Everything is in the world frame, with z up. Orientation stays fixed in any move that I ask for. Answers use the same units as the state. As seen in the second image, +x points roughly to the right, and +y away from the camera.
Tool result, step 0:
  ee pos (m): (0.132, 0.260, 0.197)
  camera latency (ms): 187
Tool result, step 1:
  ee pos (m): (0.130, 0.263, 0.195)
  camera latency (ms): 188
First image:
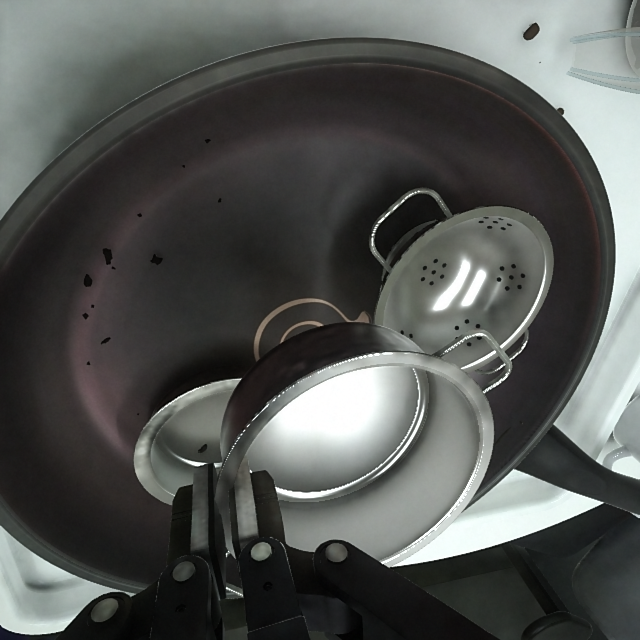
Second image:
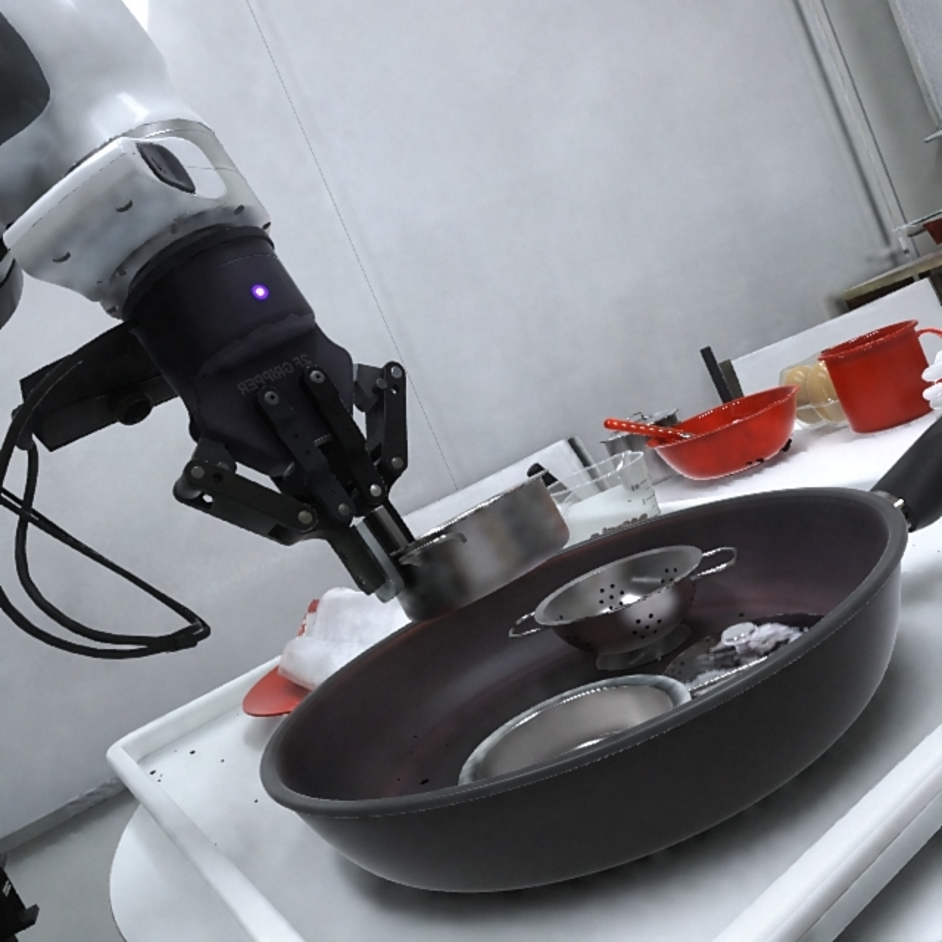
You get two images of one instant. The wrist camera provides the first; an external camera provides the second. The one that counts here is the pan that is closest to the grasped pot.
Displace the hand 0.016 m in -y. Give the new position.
(0.130, 0.247, 0.195)
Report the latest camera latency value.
188 ms
